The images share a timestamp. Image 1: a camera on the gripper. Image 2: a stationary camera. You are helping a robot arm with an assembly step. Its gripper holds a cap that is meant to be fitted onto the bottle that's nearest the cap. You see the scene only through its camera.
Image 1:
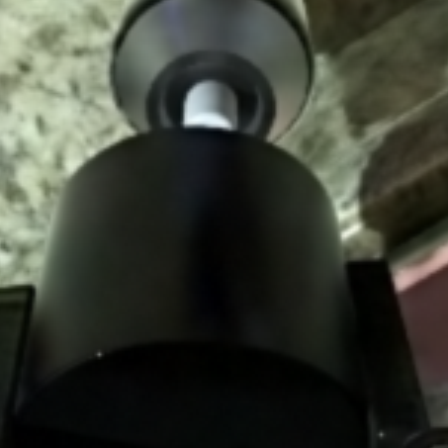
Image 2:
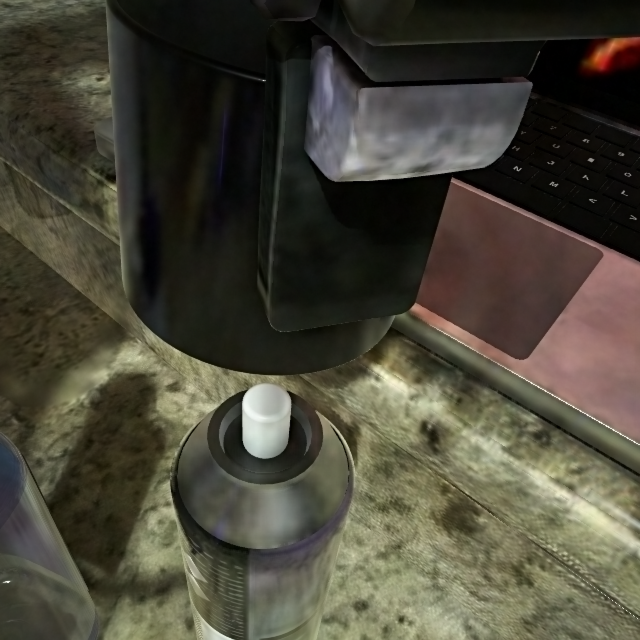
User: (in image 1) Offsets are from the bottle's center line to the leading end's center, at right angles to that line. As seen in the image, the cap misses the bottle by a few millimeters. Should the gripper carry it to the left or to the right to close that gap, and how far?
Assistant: To the right, 2.2 mm

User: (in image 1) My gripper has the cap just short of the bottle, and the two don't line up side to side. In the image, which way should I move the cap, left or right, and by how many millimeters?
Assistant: Right, 2.2 mm

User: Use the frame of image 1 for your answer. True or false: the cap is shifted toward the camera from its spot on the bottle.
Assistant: True

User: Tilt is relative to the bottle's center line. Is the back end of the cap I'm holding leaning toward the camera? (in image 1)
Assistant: No.

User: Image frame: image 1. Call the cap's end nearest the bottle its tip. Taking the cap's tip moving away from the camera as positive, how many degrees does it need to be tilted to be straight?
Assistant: 5°

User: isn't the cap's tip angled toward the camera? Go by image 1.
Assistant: yes
